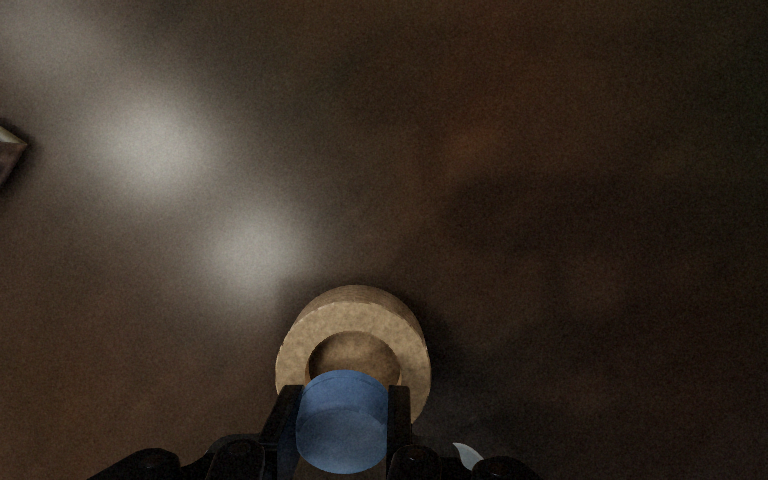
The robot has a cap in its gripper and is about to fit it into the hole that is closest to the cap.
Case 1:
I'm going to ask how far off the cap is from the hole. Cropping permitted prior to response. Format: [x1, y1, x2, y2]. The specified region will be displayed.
[290, 280, 470, 460]
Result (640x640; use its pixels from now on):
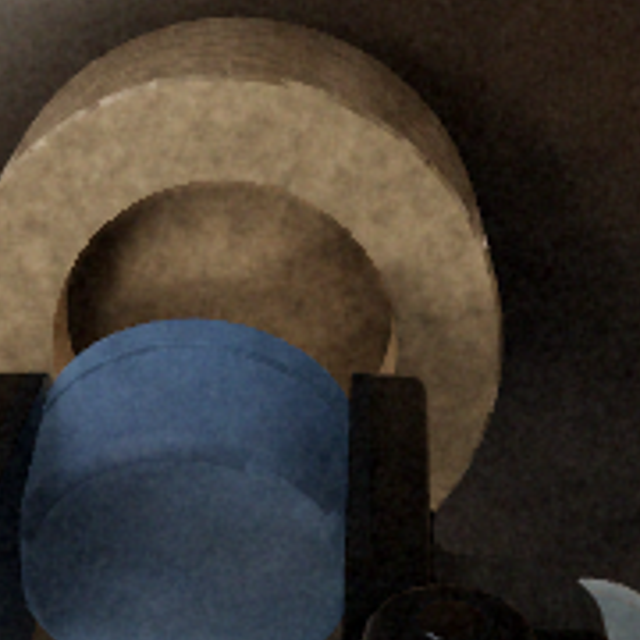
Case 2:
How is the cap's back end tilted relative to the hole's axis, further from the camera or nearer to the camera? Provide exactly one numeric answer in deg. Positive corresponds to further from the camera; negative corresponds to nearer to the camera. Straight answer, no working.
+17.1
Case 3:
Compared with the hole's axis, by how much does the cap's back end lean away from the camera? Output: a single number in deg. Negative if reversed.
+17.1
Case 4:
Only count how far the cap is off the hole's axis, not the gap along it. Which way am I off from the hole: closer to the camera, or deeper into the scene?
Deeper into the scene.
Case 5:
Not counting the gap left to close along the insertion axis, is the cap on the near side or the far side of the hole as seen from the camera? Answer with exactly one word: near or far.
far
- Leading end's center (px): [199, 443]
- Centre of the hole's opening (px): [224, 345]
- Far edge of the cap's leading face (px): [180, 560]
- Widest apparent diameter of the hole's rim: 345 px
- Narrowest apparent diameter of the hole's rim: 325 px
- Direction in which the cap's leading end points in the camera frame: [0.02, -0.42, 0.91]
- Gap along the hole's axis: 18.0 mm
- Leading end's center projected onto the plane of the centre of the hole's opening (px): [212, 361]
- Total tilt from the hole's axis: 17.1°
